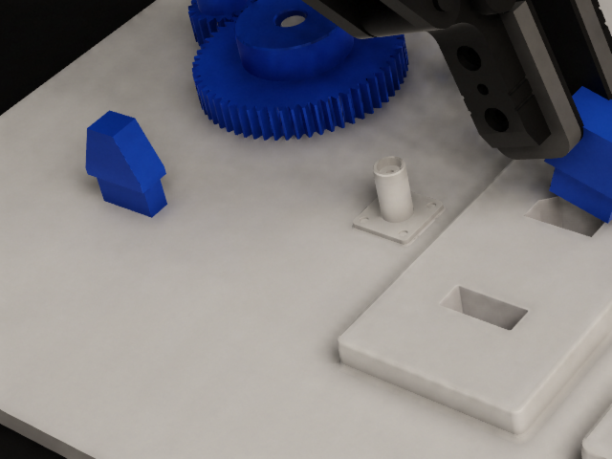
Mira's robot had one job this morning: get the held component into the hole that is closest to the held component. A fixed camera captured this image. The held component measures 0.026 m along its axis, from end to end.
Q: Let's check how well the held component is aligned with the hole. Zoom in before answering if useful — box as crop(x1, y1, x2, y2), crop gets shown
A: crop(382, 60, 612, 290)
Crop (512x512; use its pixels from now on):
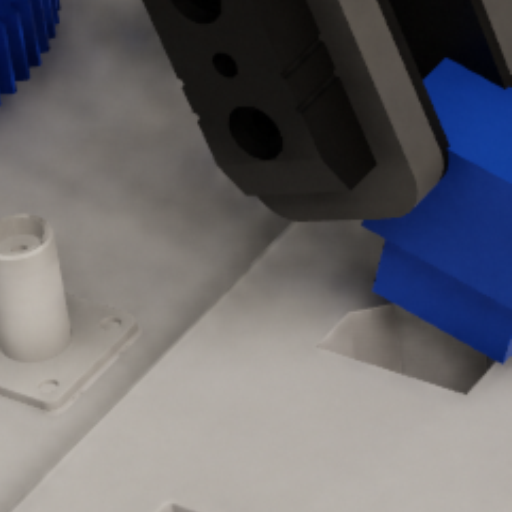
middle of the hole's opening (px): (414, 342)
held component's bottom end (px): (455, 306)
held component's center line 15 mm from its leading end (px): (483, 209)
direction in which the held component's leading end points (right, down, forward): [-0.06, 0.66, 0.75]
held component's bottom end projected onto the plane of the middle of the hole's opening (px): (457, 327)
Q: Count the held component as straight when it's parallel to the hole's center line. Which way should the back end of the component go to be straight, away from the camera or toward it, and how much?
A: Away from the camera, 10 degrees.
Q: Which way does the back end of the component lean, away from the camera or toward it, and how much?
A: Toward the camera, 10 degrees.
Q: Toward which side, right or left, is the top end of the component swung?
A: right
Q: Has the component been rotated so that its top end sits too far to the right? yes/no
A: yes
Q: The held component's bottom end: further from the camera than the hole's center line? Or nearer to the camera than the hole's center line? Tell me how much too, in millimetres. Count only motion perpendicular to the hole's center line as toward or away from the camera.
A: 2.0 mm further
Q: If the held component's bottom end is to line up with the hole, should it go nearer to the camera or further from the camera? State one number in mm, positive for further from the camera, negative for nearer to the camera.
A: -2.0
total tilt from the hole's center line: 17°
